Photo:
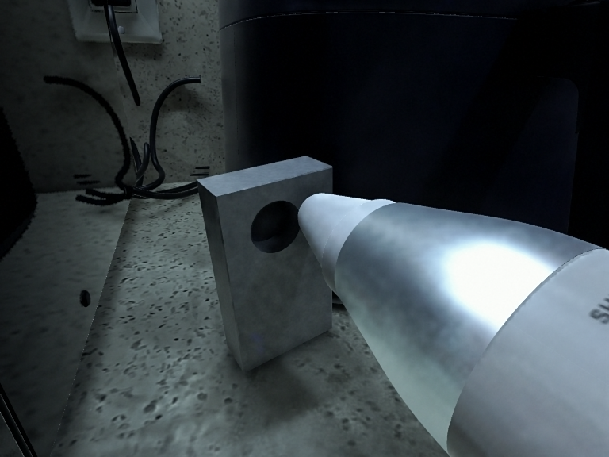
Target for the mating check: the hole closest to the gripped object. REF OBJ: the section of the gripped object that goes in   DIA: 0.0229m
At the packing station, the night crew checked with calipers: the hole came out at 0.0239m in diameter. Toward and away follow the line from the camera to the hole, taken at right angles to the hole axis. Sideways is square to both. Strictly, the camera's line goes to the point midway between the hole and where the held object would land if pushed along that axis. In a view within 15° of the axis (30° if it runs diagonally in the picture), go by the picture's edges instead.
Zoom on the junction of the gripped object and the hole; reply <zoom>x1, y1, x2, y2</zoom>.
<zoom>170, 100, 460, 390</zoom>
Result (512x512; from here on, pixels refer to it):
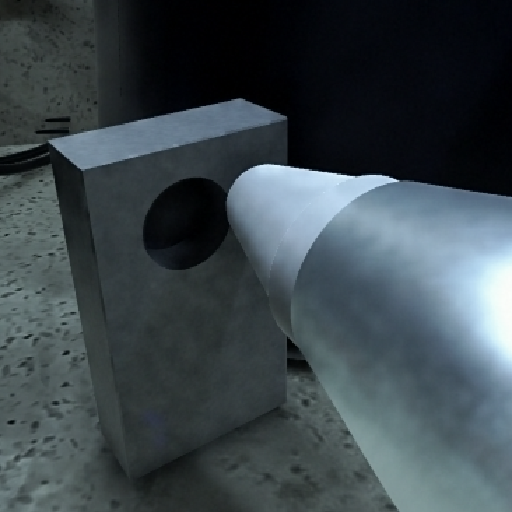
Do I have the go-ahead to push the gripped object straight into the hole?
Not yet. Tilt the gripped object's back end 2.3° up in the image and 3.3° away from the camera, pivoting on its leading end. Move the gripped object 0.0141 m down in the image and 0.0073 m toward the camera. Then guide it straight in.
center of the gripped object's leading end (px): (254, 197)
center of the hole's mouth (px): (188, 224)
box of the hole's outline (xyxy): [142, 177, 231, 270]
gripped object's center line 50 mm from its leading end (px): (399, 296)
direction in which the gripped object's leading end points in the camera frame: [-0.48, -0.38, 0.79]
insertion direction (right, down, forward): [-0.54, -0.37, 0.75]
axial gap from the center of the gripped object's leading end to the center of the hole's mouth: 0.0058 m
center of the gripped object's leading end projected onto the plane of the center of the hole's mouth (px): (241, 189)
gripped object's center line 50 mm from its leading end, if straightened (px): (413, 293)
